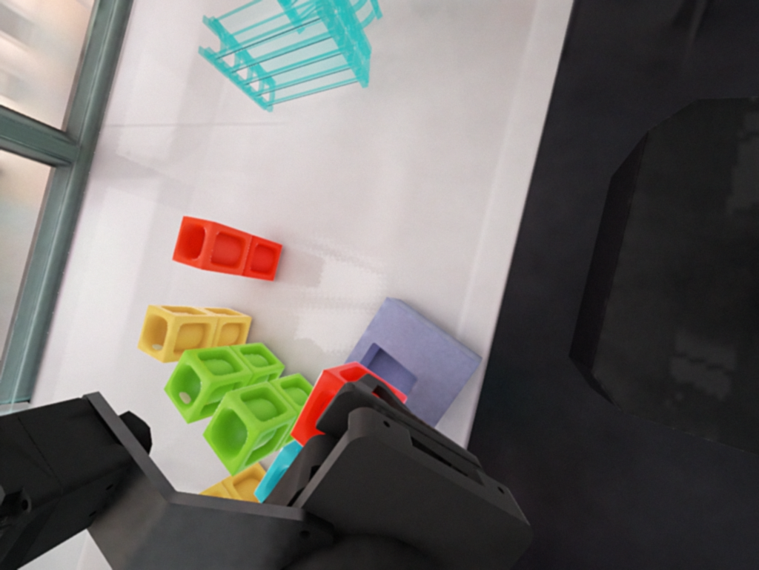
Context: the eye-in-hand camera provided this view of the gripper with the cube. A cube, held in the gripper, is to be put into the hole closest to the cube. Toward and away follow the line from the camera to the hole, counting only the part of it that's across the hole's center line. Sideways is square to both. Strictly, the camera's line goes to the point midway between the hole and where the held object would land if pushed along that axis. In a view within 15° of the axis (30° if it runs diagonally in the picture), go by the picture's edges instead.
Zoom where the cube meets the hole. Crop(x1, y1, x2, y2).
crop(300, 310, 490, 500)
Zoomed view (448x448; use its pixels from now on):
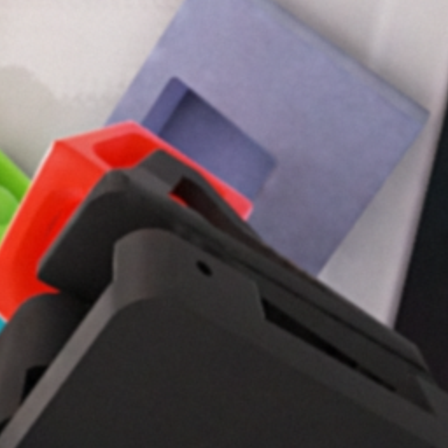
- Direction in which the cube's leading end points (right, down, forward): [0.35, 0.13, 0.93]
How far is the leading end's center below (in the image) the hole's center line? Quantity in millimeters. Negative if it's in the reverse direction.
9.6
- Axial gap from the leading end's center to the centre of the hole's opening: 34.9 mm
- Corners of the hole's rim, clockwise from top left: x=173, y=73, x=278, y=160, x=203, y=270, x=105, y=177
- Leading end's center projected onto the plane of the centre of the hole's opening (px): x=200, y=196
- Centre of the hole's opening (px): x=187, y=169
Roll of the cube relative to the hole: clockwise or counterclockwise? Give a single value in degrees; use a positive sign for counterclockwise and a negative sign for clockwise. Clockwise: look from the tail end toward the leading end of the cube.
6
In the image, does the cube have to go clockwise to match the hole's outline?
Yes.
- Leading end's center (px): x=156, y=224
